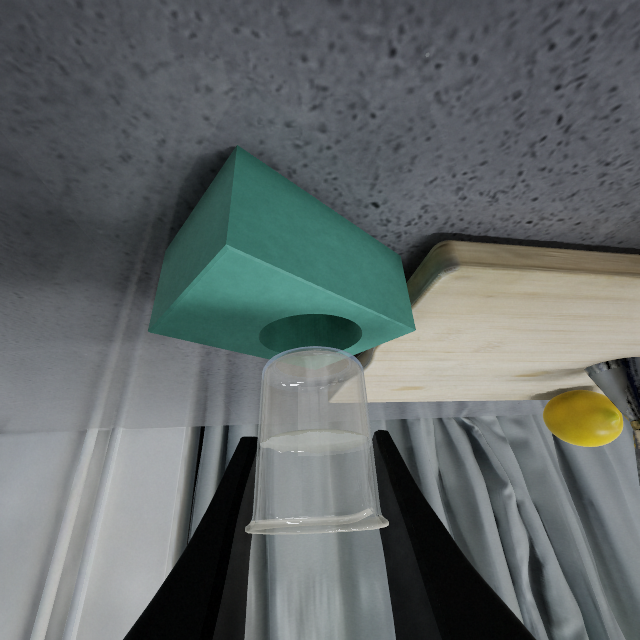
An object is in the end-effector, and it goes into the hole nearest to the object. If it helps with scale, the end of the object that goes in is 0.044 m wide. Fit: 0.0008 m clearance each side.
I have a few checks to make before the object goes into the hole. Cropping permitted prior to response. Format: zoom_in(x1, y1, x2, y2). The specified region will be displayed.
zoom_in(200, 210, 520, 530)
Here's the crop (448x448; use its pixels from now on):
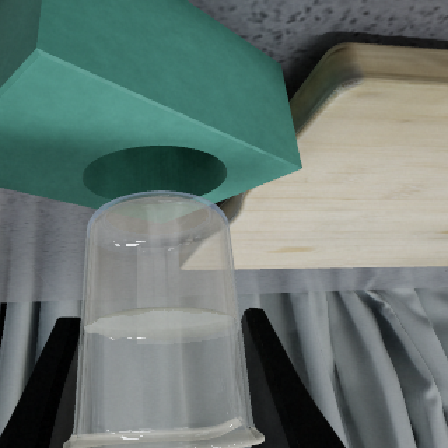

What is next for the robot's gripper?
Tilt the object's rear end 5 degrees further from the camera, pivoting on its leading end. Move the object 0.0048 m nearer to the camera. Then slide it straight in.

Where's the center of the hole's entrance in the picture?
x=155, y=179

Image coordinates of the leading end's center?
x=157, y=215

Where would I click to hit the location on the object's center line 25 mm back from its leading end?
x=160, y=296

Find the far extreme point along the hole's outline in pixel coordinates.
x=156, y=204

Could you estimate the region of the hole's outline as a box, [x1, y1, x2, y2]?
[82, 145, 227, 204]

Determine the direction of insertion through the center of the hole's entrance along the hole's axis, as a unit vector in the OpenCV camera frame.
[-0.05, -0.89, 0.45]

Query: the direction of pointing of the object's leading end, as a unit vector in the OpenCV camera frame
[-0.04, -0.85, 0.52]

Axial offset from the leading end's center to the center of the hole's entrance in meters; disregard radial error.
0.0106 m

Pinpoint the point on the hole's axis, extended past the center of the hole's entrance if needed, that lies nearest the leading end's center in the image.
x=156, y=210

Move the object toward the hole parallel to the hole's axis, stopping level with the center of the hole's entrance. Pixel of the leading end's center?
x=156, y=185

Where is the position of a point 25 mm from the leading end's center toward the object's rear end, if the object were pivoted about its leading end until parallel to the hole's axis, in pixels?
x=161, y=297
